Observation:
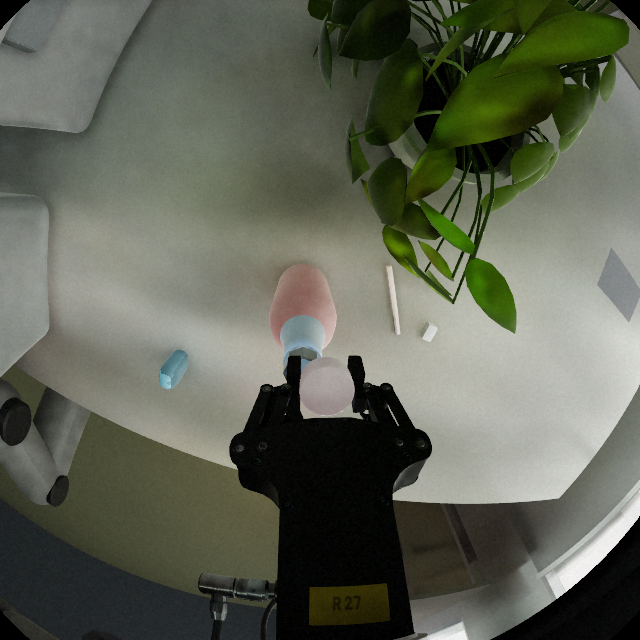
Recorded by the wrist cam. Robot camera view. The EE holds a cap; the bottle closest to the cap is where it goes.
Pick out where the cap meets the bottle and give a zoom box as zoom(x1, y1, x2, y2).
zoom(260, 310, 410, 460)
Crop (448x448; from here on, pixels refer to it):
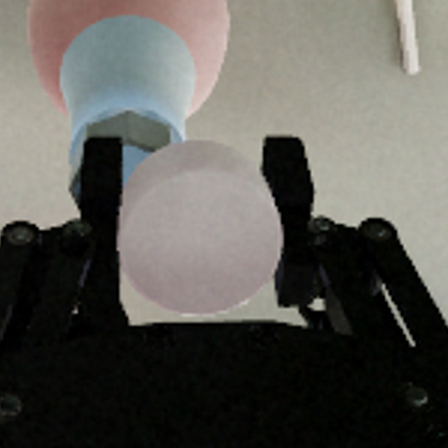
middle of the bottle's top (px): (128, 190)

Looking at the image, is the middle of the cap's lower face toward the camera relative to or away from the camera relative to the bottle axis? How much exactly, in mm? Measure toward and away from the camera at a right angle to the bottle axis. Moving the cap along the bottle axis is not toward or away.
toward, 1 mm

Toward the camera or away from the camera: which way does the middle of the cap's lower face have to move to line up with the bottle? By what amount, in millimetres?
away, 1 mm
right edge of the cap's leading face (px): (271, 206)
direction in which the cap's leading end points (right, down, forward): [-0.04, -0.18, 0.98]
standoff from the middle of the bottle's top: 12 mm
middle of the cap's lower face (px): (195, 212)
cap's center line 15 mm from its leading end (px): (200, 243)

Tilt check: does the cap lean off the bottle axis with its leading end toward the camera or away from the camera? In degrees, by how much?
away, 11°

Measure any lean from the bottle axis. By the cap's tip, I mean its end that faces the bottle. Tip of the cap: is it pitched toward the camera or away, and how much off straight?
Away, 11°
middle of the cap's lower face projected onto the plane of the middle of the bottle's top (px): (191, 181)

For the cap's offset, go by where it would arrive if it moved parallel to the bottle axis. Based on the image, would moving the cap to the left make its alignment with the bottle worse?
No
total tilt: 11°
